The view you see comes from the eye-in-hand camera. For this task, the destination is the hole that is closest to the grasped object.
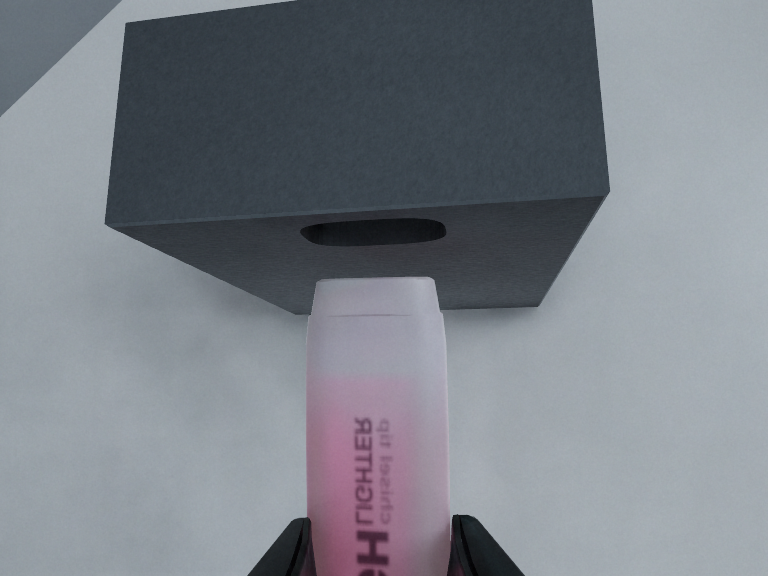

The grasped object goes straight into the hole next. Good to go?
Not yet. Tilt the grasped object's tail end 11 deg towards the camera, pivoting on its leading end. Move the grasped object 3.6 mm away from the camera. Then slide it straight in.
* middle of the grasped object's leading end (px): (375, 278)
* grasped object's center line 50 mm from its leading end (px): (379, 568)
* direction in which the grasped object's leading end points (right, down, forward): [-0.02, -1.00, 0.01]

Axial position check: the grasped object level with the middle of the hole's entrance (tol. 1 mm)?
no
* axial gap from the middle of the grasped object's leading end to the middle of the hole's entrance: 9.2 mm
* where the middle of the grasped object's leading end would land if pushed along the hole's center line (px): (375, 227)
